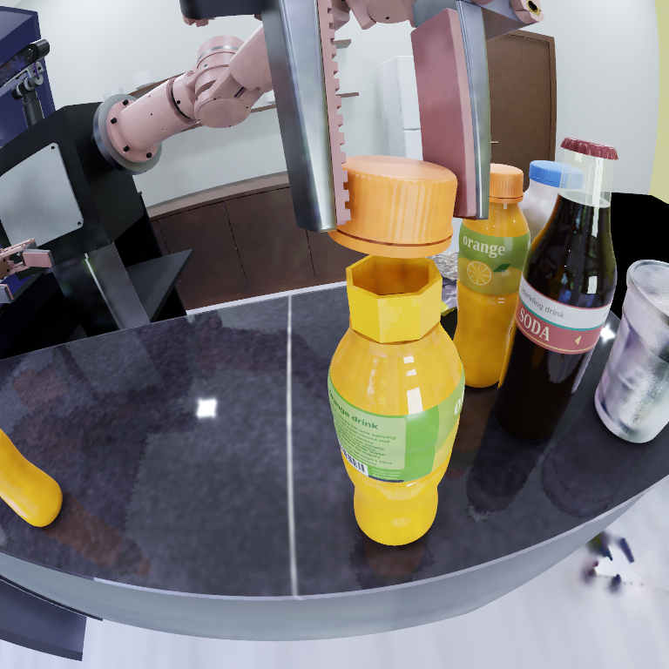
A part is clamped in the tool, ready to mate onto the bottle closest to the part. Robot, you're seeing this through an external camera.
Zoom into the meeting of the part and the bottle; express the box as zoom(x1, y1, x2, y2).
zoom(250, 110, 470, 330)
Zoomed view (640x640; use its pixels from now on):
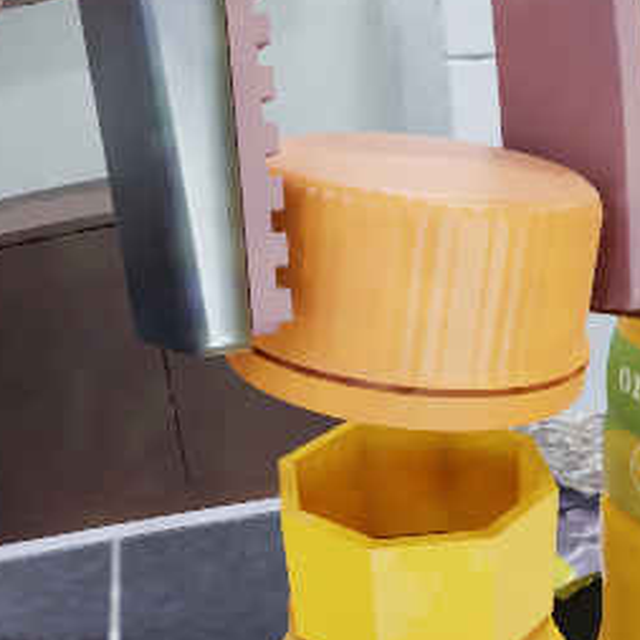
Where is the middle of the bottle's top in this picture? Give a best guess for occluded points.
(413, 472)
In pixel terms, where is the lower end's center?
(405, 351)
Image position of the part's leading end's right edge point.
(581, 371)
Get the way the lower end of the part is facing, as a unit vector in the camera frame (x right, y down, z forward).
[-0.02, 0.78, 0.63]
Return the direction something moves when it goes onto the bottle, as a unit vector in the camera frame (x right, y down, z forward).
[0.13, 0.78, 0.61]
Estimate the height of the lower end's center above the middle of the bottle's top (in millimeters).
11.3
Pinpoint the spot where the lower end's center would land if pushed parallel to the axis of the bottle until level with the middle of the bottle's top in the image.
(411, 462)
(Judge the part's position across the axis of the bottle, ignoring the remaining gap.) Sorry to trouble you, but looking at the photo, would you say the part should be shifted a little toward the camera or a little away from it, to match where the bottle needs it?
toward
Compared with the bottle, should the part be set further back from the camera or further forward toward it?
Further forward
